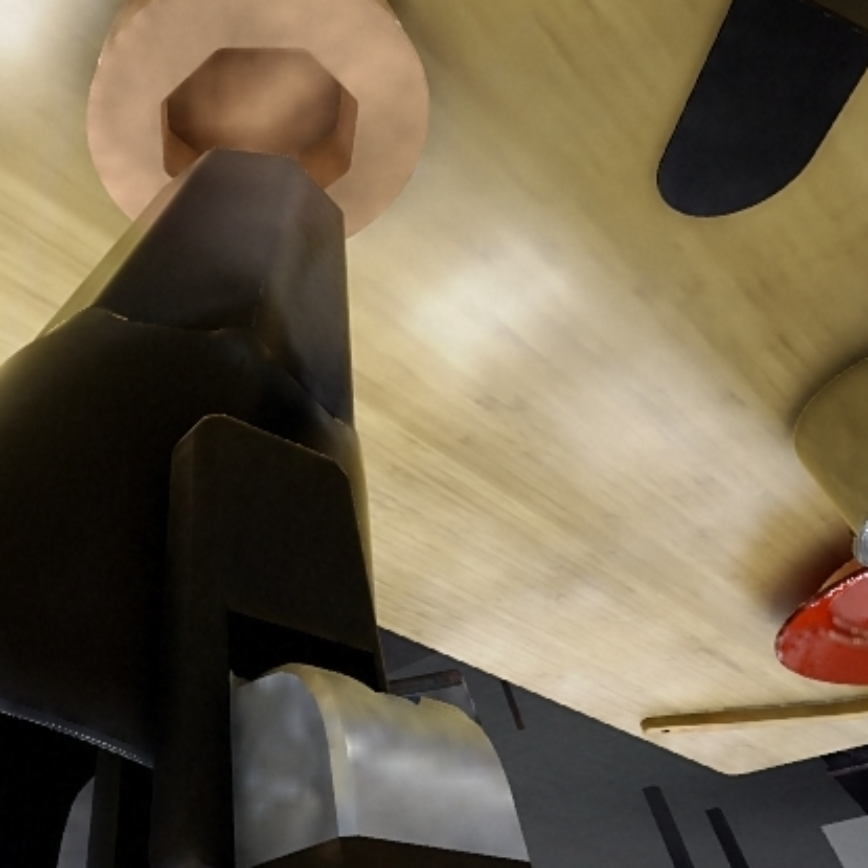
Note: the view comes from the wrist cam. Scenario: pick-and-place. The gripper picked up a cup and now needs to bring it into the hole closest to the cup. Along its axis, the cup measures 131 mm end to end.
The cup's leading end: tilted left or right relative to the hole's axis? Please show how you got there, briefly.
Leading end at (249, 231)
50 mm back along its center line: (206, 357)
If it were straight, that would be at (260, 379)
The difference has a component of 51.0 px left
At about 4.7 px/mm, that's 51.0 / 4.7 = 10.9 mm
Its back end leans asin(10.9 / 50) = 13° that way, so its leading end points right
Answer: right
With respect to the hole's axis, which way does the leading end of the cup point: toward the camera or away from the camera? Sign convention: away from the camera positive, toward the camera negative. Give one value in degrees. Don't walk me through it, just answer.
+8
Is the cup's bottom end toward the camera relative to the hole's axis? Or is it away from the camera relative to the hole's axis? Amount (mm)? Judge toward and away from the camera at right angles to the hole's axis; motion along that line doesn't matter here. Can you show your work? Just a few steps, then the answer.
Leading end at (249, 231), hole at (258, 138)
Gap along the axis ≈ 23.5 mm
Pushed straight in, it lands at (245, 182)
Its miss has a component of 42.6 px away from the camera
Scale that way ≈ 2.84 px/mm
Offset = 42.6 / 2.84 = 15.0 mm
Answer: away, 15.0 mm
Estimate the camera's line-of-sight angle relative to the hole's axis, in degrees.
32°
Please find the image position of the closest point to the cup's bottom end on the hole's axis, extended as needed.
(263, 185)
